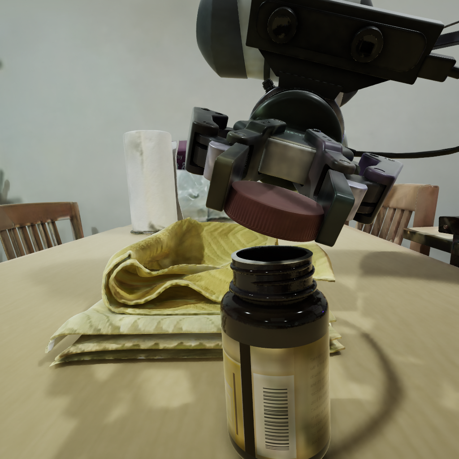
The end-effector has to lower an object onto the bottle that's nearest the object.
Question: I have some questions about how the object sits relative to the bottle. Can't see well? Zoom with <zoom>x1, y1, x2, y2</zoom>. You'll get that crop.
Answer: <zoom>170, 110, 340, 280</zoom>
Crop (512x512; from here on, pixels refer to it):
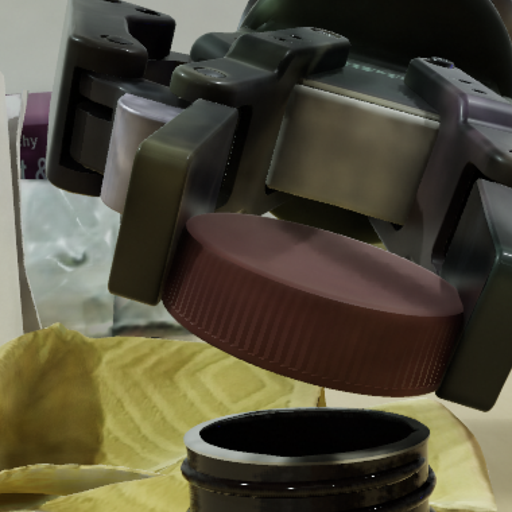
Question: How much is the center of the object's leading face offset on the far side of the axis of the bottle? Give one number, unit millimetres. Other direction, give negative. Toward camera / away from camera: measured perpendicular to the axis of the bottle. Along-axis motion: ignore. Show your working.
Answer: Leading end at (302, 329), bottle at (304, 429)
Gap along the axis ≈ 14.5 mm
Pushed straight on, it lands at (306, 429)
Its miss has a component of 0.1 px farther from the camera
Scale that way ≈ 1.5 px/mm
Offset = 0.1 / 1.5 = 0.1 mm
Answer: +0.1
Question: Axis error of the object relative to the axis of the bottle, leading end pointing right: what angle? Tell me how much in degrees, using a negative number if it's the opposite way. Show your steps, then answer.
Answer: Leading end at (302, 329)
10 mm back along its center line: (324, 263)
If it were straight, that would be at (300, 259)
The difference has a component of 23.5 px right
At about 7.27 px/mm, that's 23.5 / 7.27 = 3.2 mm
Its rear end leans asin(3.2 / 10) = 19° that way, so its leading end points left
Answer: -19
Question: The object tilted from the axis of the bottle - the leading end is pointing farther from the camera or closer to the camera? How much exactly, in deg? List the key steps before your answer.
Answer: If it were straight, the object would be seen about 84° from end-on
It's seen about 73° from end-on
Its rear end leans 84 - 73 = 11° closer to the camera, so its leading end points farther from the camera
Answer: 11° farther
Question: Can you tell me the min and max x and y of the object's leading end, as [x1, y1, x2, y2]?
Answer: [160, 276, 447, 398]
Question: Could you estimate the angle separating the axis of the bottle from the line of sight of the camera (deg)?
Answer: 78
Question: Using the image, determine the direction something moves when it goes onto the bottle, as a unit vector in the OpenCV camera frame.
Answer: [0.06, 0.99, 0.13]
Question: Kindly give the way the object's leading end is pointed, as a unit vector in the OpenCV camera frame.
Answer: [-0.24, 0.90, 0.36]
